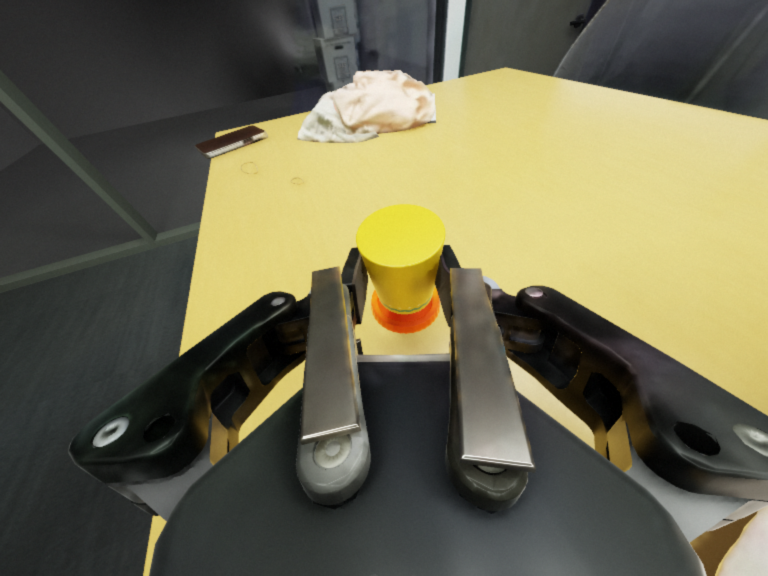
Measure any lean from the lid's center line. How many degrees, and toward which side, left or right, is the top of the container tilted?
2 degrees, left

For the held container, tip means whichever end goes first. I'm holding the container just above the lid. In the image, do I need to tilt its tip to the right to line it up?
No

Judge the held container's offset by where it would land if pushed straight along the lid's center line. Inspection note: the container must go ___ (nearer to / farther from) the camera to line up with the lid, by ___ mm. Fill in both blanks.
Farther from, 8.7 mm

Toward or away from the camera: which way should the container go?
Away from the camera

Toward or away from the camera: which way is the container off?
Toward the camera

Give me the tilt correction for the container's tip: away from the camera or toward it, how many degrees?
Toward the camera, 6°
